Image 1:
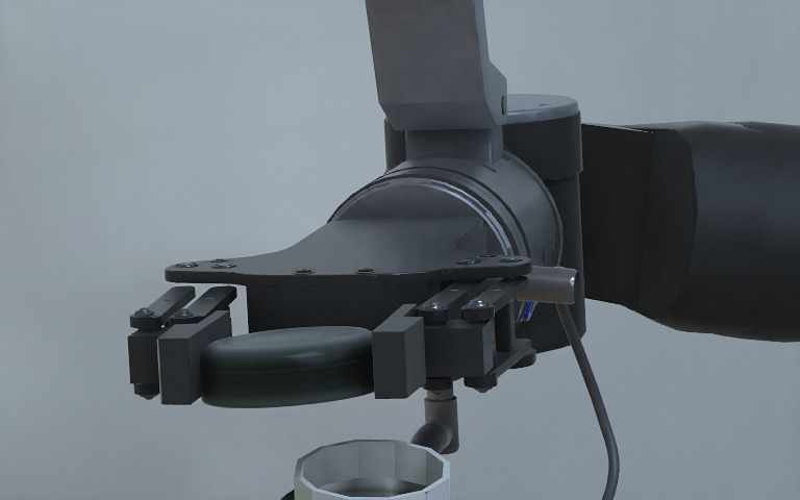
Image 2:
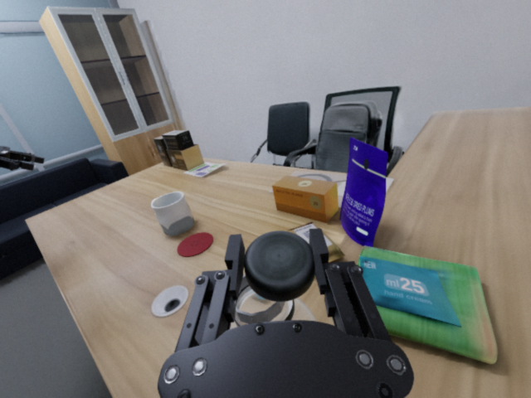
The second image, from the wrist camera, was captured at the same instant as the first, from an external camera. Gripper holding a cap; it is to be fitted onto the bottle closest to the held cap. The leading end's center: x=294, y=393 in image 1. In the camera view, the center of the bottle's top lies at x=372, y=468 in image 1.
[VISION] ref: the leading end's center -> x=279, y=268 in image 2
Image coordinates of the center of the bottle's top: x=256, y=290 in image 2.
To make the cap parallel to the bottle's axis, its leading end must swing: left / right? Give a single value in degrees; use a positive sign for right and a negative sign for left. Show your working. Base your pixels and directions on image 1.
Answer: Leading end at x=294, y=393
10 mm back along its center line: x=290, y=349
If it were straight, that would be at x=293, y=351
The difference has a component of 3.4 px left
At about 4.47 px/mm, that's 3.4 / 4.47 = 0.8 mm
Its upper end leans asin(0.8 / 10) = 5° that way, so its leading end points right
Answer: -5

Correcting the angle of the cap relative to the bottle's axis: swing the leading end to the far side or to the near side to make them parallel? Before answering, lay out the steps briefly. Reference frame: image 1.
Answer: If it were straight, the cap would be seen about 68° from end-on
It's seen about 82° from end-on
Its upper end leans 82 - 68 = 14° to the far side, so its leading end points to the near side
Answer: Far side

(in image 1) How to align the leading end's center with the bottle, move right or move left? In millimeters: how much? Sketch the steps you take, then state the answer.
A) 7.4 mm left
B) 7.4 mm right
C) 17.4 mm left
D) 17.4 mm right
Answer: Leading end at x=294, y=393, bottle at x=372, y=468
Gap along the axis ≈ 16.8 mm
Pushed straight on, it lands at x=295, y=462
Its miss has a component of 77.3 px left
Scale that way ≈ 4.43 px/mm
Offset = 77.3 / 4.43 = 17.4 mm
Answer: D

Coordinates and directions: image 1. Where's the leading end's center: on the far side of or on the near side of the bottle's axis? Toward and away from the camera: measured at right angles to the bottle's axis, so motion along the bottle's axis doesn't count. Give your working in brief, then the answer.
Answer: Image 1: leading end at x=294, y=393, bottle at x=372, y=468
Image 2: leading end at x=279, y=268, bottle at x=256, y=290
Let g be the gap along the axis, d the offset away from image 1's camera, and s the offset to the right in image 1
s ≈ -17.4 mm
In image 1 it looks 16.9 mm out along the axis: 0.92 g + 0.39 d + 0.01 s = 16.9
In image 2 it looks 7.3 mm out along the axis: 0.68 g - 0.74 d + 0.06 s = 7.3
Solving: g = 16.8 mm, d = 4.2 mm
Answer: Far side
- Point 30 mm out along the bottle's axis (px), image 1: x=371, y=343
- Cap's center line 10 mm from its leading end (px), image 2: x=279, y=258
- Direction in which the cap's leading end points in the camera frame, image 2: [0.07, 0.75, 0.65]
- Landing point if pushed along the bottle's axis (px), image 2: x=284, y=287

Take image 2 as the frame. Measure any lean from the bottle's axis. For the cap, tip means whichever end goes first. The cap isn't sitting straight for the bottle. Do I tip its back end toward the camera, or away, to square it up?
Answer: Away

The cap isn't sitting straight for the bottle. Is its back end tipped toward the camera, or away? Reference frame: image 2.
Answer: Toward
